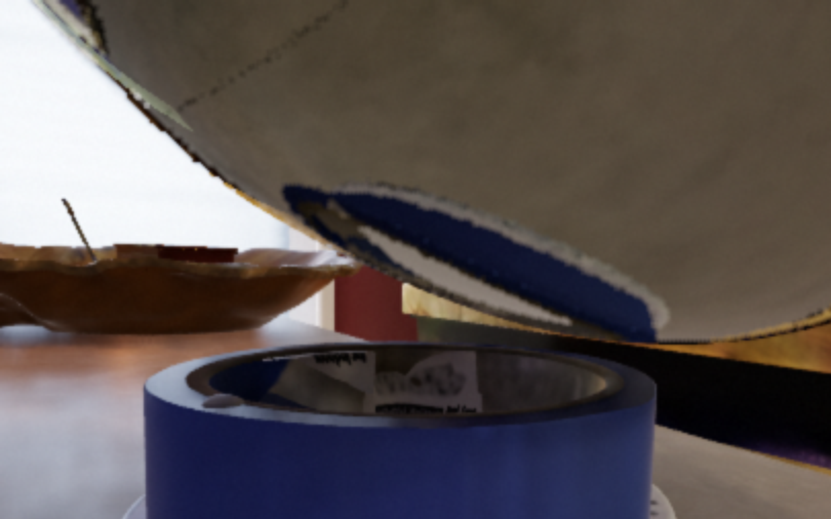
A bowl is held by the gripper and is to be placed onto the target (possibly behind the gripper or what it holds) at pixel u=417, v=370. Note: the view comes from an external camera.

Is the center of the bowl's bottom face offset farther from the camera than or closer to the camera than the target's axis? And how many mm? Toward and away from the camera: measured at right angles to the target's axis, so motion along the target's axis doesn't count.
Hard to tell from this view: somewhere between 12.0 mm closer and 1.0 mm closer. A closer look or another angle would help.

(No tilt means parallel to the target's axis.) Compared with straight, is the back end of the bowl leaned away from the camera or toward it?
Toward the camera

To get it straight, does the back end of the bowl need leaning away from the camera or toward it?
Away from the camera

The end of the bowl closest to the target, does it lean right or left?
It leans left.

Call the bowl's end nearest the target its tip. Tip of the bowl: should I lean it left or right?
Right.

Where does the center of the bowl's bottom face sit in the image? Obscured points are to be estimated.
(406, 214)

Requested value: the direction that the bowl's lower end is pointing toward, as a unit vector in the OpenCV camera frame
[-0.45, 0.85, 0.26]

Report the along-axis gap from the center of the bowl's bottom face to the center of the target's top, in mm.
29.8

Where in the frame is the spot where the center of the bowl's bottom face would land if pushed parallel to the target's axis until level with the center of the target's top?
(403, 377)

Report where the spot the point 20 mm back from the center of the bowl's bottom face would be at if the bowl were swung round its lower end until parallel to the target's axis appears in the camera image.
(407, 101)

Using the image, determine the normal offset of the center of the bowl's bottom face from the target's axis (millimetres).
8.6
